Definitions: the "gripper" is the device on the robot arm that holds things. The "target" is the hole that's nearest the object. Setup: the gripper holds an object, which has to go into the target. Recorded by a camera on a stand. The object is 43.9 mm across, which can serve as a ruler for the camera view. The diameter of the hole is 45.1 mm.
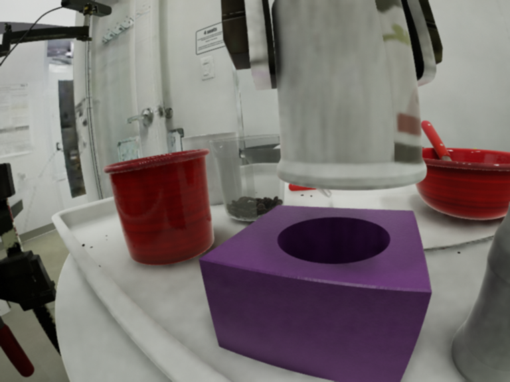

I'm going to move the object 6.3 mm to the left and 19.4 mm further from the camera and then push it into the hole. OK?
Yes. It's already straight, so go ahead.

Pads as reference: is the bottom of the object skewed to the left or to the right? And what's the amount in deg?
0 degrees
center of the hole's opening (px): (333, 235)
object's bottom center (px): (351, 173)
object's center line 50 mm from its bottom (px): (336, 10)
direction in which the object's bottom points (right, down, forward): [0.08, 0.97, 0.22]
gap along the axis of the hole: 27.9 mm
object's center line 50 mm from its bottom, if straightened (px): (334, 10)
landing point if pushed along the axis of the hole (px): (350, 259)
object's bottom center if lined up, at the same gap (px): (332, 165)
